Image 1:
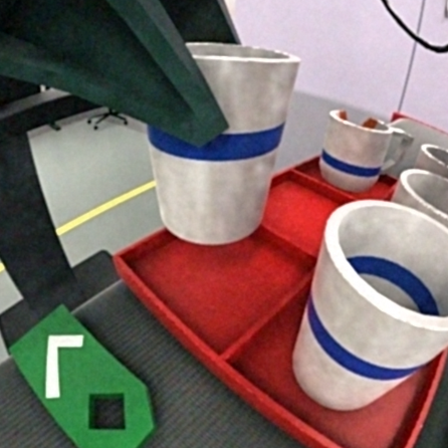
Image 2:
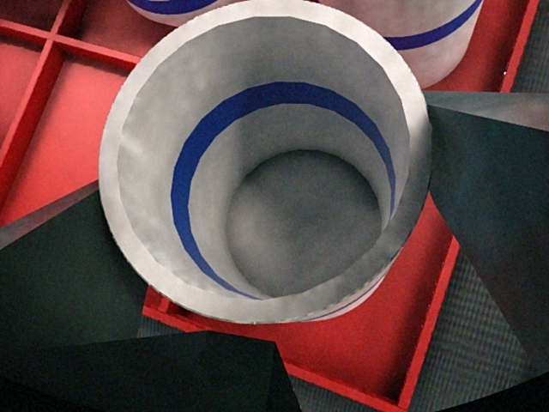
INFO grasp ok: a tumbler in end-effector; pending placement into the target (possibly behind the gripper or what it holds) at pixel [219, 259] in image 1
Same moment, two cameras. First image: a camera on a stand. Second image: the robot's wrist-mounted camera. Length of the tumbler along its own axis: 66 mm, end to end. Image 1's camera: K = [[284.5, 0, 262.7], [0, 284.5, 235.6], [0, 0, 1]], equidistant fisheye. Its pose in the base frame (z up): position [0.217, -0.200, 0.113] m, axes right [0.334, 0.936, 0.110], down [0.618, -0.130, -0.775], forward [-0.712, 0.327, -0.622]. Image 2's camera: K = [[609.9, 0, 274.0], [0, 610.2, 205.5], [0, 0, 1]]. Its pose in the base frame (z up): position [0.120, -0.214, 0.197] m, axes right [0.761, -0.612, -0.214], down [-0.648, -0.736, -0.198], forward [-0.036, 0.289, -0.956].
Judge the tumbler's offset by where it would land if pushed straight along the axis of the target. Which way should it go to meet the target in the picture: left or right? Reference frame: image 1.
Right
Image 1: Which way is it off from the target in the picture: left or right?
Left
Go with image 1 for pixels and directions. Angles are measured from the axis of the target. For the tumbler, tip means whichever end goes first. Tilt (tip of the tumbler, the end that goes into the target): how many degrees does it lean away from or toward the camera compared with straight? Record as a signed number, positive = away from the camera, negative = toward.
3°
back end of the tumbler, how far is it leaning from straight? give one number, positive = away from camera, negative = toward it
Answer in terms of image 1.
-3°
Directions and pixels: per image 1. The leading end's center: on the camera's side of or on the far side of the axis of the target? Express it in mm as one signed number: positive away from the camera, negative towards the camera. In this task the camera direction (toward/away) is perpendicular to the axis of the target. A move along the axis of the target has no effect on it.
-0.5
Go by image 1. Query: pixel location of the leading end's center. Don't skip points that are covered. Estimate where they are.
(211, 209)
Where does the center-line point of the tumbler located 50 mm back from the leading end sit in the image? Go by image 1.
(217, 94)
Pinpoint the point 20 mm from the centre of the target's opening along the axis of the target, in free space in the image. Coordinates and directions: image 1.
(220, 227)
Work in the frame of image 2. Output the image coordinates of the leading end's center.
(307, 233)
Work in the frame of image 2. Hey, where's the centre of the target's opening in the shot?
(316, 238)
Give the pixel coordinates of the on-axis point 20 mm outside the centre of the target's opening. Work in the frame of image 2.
(305, 227)
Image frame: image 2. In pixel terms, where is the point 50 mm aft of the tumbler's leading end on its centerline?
(275, 179)
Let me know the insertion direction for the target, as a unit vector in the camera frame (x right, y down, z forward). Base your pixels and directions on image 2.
[0.21, 0.20, 0.96]
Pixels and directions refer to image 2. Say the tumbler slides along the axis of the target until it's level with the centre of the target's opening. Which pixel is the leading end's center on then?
(323, 249)
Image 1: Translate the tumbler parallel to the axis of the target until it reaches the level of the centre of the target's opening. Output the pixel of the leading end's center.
(212, 259)
